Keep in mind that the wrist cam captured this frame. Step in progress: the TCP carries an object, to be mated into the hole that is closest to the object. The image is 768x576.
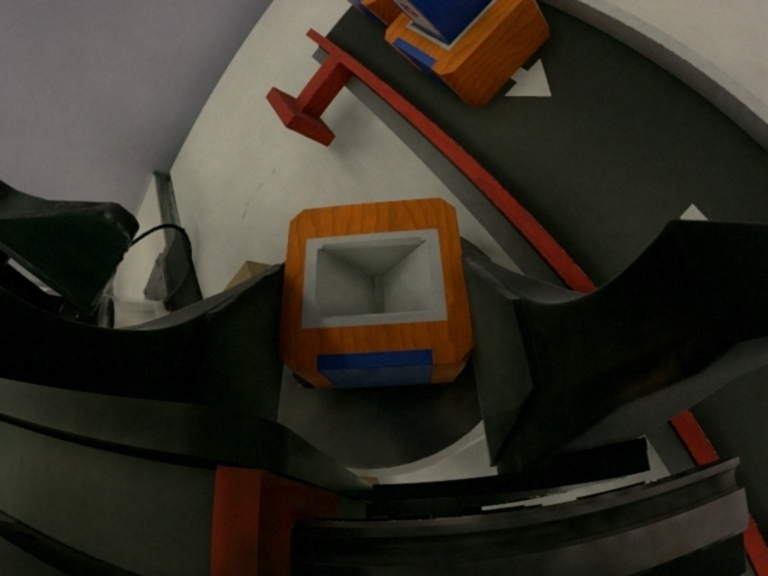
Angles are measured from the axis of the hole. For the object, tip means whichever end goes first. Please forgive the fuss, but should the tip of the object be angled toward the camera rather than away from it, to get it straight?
Yes

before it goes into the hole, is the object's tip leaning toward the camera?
no

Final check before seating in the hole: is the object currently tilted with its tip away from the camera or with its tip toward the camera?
It is tilted with its tip 12° away from the camera.

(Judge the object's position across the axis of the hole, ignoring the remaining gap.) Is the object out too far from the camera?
No

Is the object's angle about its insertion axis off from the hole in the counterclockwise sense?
Yes.

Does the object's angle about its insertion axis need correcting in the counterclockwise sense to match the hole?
No.

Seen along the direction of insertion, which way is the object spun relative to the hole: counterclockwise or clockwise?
It's spun counterclockwise.

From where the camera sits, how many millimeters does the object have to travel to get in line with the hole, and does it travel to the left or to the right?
5.5 mm, to the left
